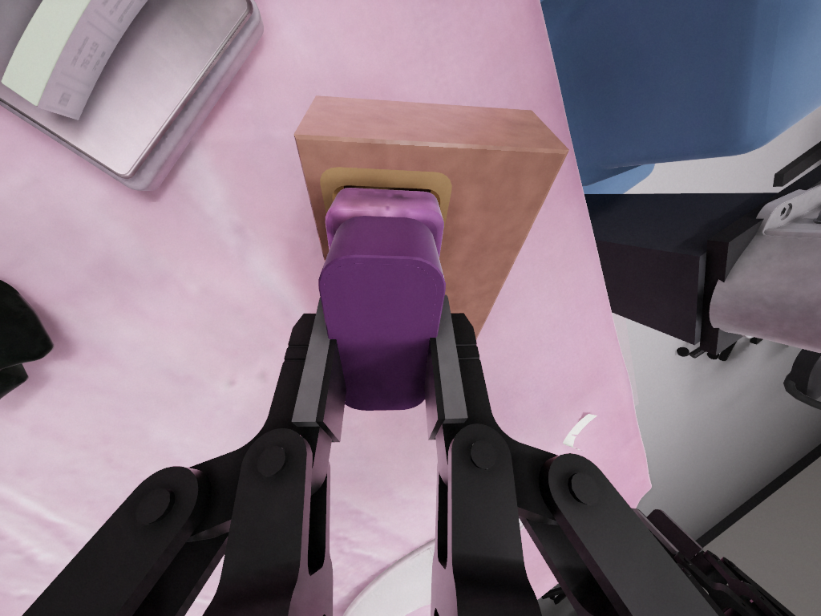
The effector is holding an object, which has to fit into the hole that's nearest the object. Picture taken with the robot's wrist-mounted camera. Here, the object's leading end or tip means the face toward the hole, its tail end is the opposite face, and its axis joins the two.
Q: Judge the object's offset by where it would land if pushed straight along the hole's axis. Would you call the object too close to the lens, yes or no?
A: Yes

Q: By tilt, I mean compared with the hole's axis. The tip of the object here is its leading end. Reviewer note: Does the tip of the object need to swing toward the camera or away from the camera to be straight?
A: The tip needs to swing 11.7° toward the camera.

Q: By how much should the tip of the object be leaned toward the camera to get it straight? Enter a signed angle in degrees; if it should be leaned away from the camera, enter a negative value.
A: 11.7°
